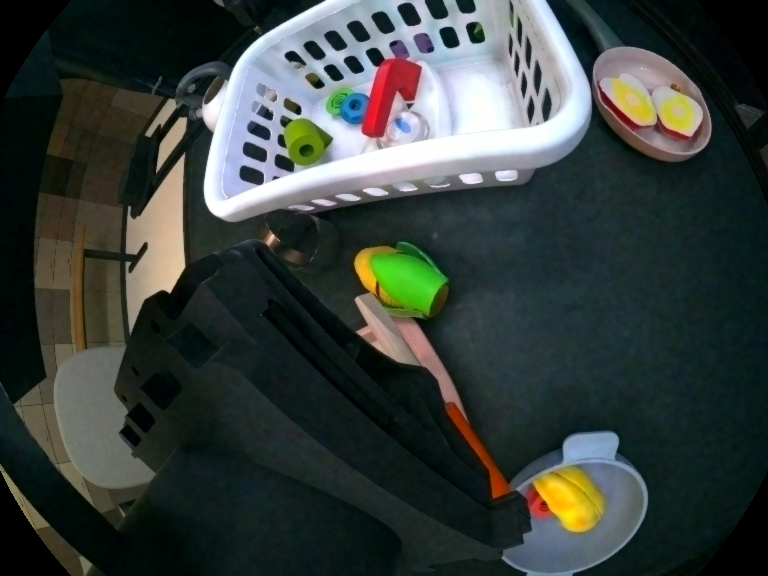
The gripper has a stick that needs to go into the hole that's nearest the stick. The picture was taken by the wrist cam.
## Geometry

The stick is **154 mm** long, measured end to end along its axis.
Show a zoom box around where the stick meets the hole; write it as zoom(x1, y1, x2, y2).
zoom(190, 110, 480, 400)
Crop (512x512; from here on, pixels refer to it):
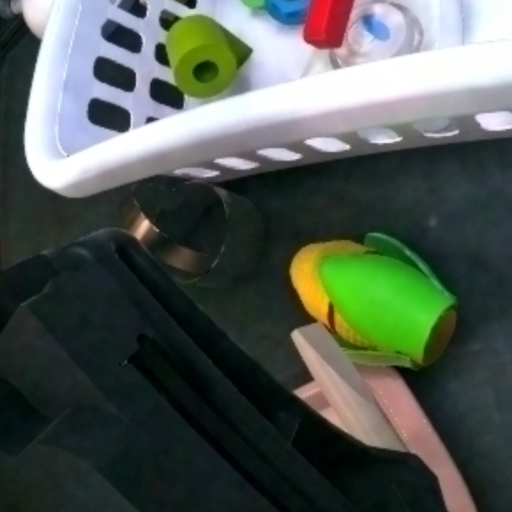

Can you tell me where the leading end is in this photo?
(305, 327)

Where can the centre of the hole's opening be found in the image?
(205, 71)

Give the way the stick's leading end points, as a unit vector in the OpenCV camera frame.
[-0.54, -0.83, 0.18]

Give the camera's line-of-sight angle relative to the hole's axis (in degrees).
30

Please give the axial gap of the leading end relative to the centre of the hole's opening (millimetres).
156.5

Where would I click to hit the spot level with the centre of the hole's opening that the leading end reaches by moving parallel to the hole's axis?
(207, 74)

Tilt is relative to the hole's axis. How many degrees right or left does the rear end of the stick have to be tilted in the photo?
10° left.

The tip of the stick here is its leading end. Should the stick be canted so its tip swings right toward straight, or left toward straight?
Right

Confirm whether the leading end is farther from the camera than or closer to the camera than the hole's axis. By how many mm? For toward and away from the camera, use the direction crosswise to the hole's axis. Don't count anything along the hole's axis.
2.0 mm farther

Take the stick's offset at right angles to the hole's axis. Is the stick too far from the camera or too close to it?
Too far from the camera, by 2.0 mm.

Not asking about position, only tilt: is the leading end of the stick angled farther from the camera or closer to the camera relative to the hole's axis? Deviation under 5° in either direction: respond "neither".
closer

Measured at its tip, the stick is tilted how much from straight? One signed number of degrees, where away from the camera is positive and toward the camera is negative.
-18°

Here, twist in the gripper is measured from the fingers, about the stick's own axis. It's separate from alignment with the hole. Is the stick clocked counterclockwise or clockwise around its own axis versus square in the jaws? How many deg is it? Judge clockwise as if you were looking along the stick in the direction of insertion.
13° counterclockwise
